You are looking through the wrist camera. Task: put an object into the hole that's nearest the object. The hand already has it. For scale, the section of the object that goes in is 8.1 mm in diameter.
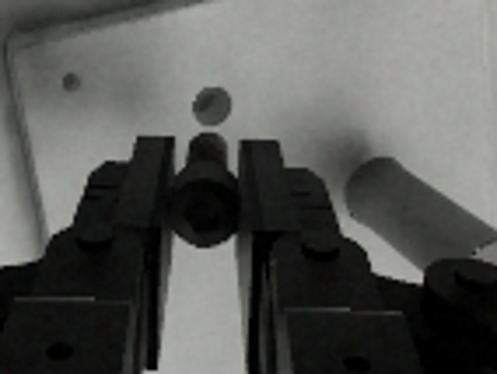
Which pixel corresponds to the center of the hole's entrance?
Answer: [212, 106]
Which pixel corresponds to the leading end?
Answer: [208, 150]
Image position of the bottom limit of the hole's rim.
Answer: [212, 126]
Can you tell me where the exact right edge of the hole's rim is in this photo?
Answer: [231, 104]
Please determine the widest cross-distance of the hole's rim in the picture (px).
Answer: 41
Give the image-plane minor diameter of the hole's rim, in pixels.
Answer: 36
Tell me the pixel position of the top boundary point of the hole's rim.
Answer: [212, 86]
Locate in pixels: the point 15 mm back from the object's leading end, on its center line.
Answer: [206, 181]
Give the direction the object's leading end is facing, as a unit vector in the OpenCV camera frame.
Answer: [0.05, -0.20, 0.98]
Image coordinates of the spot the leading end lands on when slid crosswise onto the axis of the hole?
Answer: [235, 126]
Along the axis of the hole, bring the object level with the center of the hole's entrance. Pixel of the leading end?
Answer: [186, 128]
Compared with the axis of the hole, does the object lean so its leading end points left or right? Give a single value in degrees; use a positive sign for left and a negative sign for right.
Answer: -22
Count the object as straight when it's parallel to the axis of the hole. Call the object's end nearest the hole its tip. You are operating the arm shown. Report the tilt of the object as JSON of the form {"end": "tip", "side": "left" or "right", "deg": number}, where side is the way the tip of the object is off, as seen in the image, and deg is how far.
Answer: {"end": "tip", "side": "right", "deg": 22}
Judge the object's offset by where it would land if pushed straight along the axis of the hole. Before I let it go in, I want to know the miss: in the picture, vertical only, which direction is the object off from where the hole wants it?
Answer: Down
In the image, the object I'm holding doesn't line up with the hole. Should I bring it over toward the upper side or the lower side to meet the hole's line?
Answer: upper
